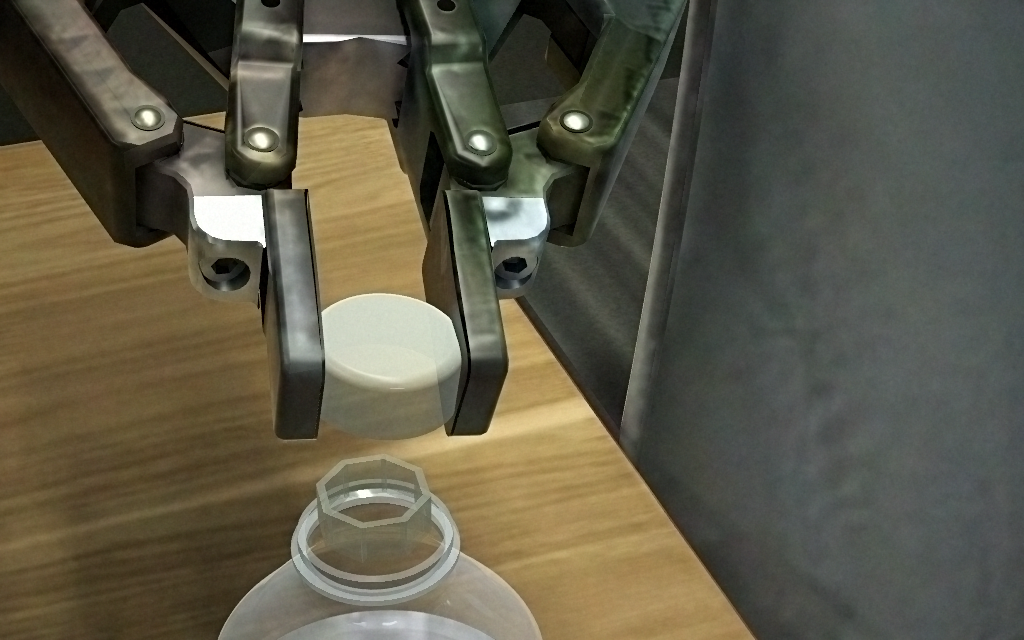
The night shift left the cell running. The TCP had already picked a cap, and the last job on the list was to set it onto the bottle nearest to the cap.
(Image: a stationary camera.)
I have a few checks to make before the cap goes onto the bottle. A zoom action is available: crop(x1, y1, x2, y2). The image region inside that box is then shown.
crop(180, 290, 530, 640)
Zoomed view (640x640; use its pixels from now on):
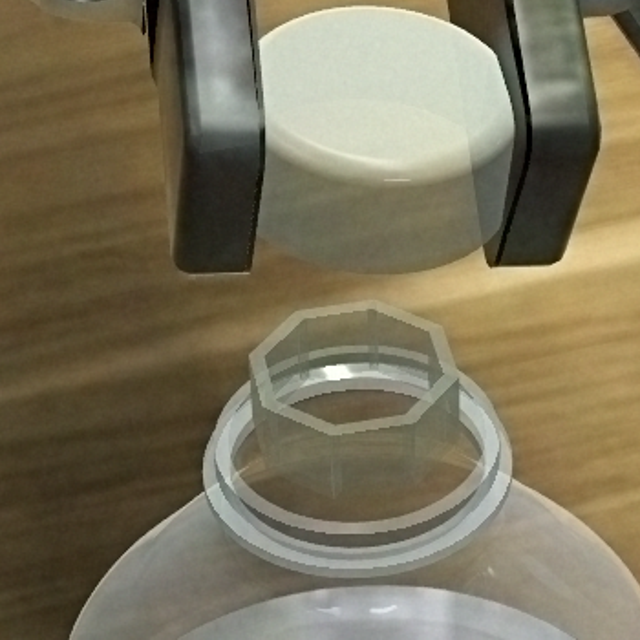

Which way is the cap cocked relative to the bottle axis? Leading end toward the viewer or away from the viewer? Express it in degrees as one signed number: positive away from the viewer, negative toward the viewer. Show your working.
If it were straight, the cap would be seen about 53° from end-on
It's seen about 52° from end-on
Its rear end leans 53 - 52 = 1° toward the viewer, so its leading end points away from the viewer
So: +1

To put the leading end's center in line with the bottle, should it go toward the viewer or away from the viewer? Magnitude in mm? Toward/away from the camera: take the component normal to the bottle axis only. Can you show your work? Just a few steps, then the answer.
Leading end at (369, 183), bottle at (353, 365)
Gap along the axis ≈ 24.3 mm
Pushed straight on, it lands at (374, 392)
Its miss has a component of 27.2 px toward the viewer
Scale that way ≈ 6.84 px/mm
Offset = 27.2 / 6.84 = 4.0 mm
So: 4.0 mm away

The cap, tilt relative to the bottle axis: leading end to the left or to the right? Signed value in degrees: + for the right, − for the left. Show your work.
Leading end at (369, 183)
10 mm back along its center line: (378, 94)
If it were straight, that would be at (367, 92)
The difference has a component of 11.4 px to the right
At about 11.42 px/mm, that's 11.4 / 11.42 = 1.0 mm
Its rear end leans asin(1.0 / 10) = 6° that way, so its leading end points to the left
So: -6

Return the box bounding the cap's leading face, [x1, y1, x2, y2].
[227, 99, 510, 274]

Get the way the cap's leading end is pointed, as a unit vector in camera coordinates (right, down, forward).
[-0.12, 0.81, 0.58]

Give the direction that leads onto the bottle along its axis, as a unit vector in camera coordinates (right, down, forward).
[-0.02, 0.83, 0.56]

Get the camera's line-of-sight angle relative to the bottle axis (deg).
50

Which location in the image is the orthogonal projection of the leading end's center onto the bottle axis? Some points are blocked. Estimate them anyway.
(347, 158)
